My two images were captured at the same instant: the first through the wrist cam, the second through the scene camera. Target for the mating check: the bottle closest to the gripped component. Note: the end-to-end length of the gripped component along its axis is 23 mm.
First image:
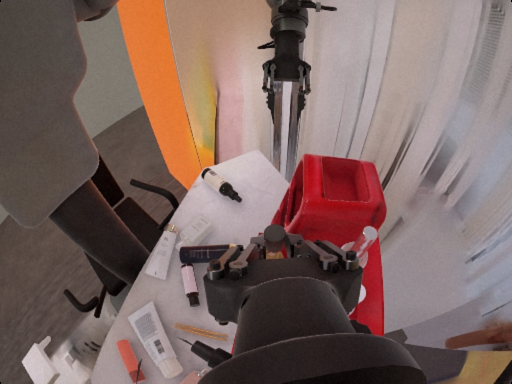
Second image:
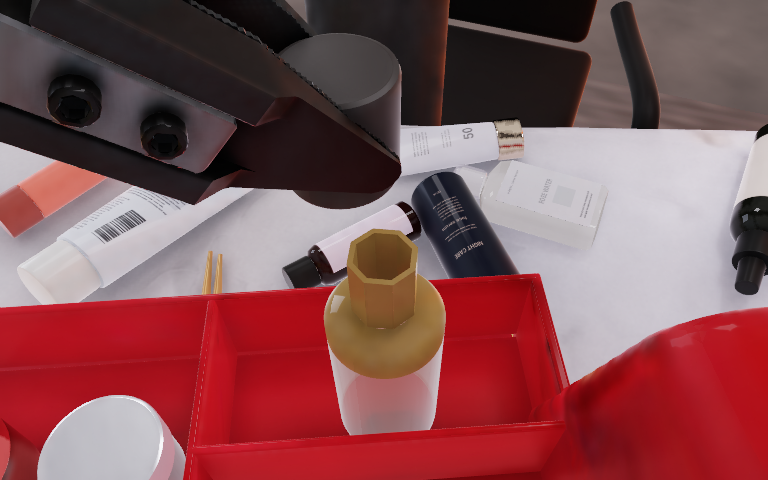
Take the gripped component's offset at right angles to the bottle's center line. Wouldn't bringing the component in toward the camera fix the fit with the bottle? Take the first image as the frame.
No

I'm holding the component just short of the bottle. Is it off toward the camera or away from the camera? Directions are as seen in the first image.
It's off toward the camera.

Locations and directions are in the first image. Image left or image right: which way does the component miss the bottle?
Image right

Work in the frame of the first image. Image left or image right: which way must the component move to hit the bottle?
Image left

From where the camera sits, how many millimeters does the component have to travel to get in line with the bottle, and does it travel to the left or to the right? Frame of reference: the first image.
2.9 mm, to the left
